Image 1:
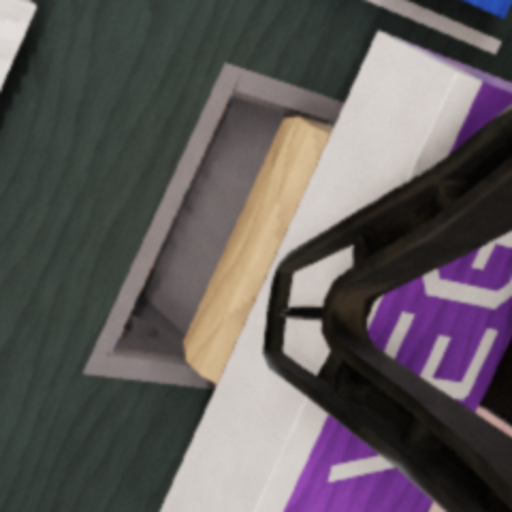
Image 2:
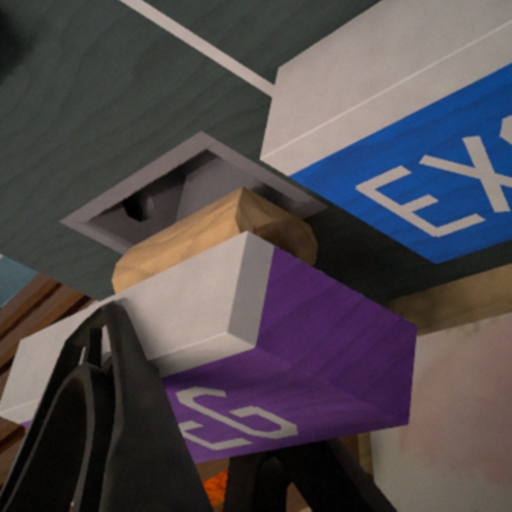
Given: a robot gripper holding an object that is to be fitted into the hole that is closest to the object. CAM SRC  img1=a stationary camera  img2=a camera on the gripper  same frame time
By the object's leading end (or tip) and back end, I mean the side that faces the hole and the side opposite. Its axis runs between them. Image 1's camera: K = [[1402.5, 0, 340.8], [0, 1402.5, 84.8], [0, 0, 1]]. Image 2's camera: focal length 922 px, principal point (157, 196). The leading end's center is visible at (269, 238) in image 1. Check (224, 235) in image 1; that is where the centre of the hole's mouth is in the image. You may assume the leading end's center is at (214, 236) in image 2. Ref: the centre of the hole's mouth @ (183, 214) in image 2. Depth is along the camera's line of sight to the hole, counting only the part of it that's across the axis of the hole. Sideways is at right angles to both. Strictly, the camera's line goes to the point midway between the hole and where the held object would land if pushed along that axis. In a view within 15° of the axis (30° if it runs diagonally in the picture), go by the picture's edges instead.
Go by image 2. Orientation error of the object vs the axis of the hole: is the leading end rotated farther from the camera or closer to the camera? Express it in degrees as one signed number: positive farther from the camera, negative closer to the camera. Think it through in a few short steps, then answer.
Leading end at (214, 236)
30 mm back along its center line: (180, 386)
If it were straight, that would be at (180, 387)
The difference has a component of 1.1 px closer to the camera
At about 1.89 px/mm, that's 1.1 / 1.89 = 0.6 mm
Its back end leans asin(0.6 / 30) = 1° that way, so its leading end points farther from the camera
Answer: 1
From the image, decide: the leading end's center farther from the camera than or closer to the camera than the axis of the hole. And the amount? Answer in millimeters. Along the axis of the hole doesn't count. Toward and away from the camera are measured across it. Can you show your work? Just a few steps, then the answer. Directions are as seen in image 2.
Image 2: leading end at (214, 236), hole at (183, 214)
Image 1: leading end at (269, 238), hole at (224, 235)
Let g be the gap along the axis, d the offset away from image 2's camera, and s the offset to the right in image 2
s ≈ 6.7 mm
In image 2 it looks 2.7 mm out along the axis: 0.88 g + 0.48 d - 0.01 s = 2.7
In image 1 it looks -3.9 mm across the axis (down is positive): 0.65 d - 0.76 s = -3.9
Solving: g = 2.1 mm, d = 1.8 mm
Answer: Farther, 1.8 mm
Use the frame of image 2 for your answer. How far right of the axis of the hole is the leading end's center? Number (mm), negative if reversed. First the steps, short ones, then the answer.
Leading end at (214, 236), hole at (183, 214)
Gap along the axis ≈ 2.2 mm
Pushed straight in, it lands at (216, 227)
Its miss has a component of 35.3 px right
Scale that way ≈ 5.3 px/mm
Offset = 35.3 / 5.3 = 6.7 mm
Answer: 6.7
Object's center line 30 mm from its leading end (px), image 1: (393, 332)
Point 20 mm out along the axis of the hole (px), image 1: (302, 298)
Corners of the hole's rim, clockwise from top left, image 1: (233, 94), (329, 124), (216, 365), (114, 352)
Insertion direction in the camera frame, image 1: [-0.60, -0.36, 0.71]
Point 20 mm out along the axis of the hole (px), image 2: (159, 310)
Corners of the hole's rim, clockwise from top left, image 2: (83, 223), (205, 150), (297, 204), (165, 265)
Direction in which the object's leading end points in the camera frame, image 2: [0.22, -0.83, 0.51]
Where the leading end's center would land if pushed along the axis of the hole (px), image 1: (261, 232)
